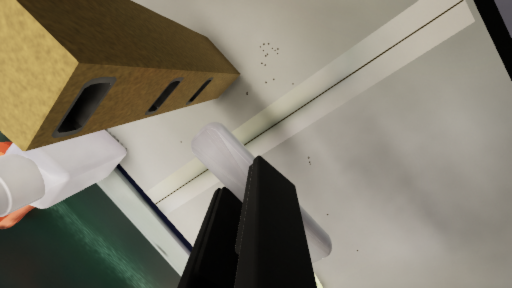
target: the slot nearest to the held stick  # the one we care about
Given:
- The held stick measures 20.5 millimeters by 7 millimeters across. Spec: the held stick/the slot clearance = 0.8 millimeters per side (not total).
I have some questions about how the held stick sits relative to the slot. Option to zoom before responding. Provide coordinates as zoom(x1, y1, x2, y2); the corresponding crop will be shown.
zoom(60, 0, 270, 210)
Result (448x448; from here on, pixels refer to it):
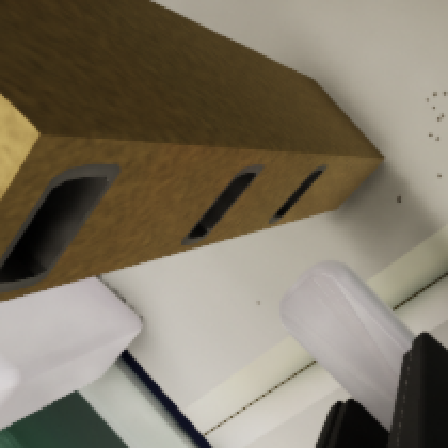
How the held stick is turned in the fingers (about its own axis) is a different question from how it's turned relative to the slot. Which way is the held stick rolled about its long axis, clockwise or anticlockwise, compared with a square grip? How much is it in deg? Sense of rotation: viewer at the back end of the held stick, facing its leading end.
1° clockwise
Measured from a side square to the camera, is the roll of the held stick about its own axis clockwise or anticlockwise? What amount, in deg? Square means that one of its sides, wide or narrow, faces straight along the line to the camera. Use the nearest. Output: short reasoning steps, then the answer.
Across its leading end, its midline runs from [277, 299] to [318, 257]
Square to the camera, that would run from [271, 302] to [322, 256]
So it's rolled about 32° anticlockwise
=> 32° anticlockwise
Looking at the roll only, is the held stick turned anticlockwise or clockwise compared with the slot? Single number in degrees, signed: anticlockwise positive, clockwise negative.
5
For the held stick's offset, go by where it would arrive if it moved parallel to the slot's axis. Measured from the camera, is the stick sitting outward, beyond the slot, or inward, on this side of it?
Inward
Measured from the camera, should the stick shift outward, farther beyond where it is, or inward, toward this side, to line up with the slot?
Outward
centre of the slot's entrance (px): [221, 206]
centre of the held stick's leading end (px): [297, 279]
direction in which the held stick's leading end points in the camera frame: [-0.68, -0.72, -0.12]
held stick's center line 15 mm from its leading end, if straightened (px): [346, 328]
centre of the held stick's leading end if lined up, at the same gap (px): [298, 285]
